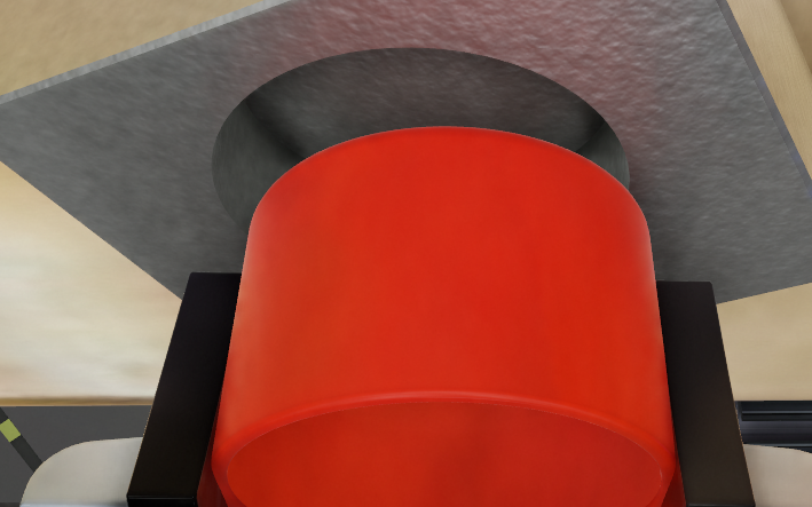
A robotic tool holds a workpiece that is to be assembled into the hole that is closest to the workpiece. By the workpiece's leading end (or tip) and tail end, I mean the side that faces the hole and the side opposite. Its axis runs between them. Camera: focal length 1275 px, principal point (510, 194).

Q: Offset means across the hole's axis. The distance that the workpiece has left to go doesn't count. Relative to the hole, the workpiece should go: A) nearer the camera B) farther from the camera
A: A
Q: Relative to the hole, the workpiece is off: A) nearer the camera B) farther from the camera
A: B
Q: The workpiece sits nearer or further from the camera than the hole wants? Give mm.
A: Further, 4.4 mm.
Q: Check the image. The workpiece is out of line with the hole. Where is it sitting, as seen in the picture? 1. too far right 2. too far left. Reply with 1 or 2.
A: 1
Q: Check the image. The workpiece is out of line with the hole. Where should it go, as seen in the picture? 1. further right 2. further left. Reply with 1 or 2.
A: 2
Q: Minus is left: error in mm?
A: 4.0 mm
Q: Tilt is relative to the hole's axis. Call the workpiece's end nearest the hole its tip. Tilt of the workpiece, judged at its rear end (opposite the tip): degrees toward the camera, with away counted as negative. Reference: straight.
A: -2.6°
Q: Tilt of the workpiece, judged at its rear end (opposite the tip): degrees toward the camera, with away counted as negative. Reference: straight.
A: -2.6°
